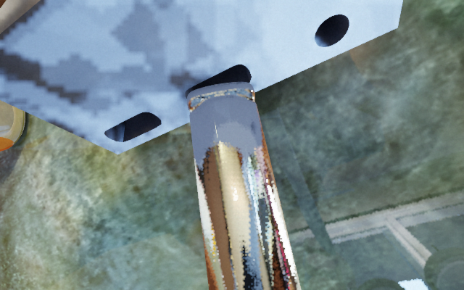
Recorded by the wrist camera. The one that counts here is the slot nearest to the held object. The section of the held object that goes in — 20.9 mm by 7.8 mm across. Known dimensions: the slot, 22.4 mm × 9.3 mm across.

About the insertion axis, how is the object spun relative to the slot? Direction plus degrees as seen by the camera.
CW 21°
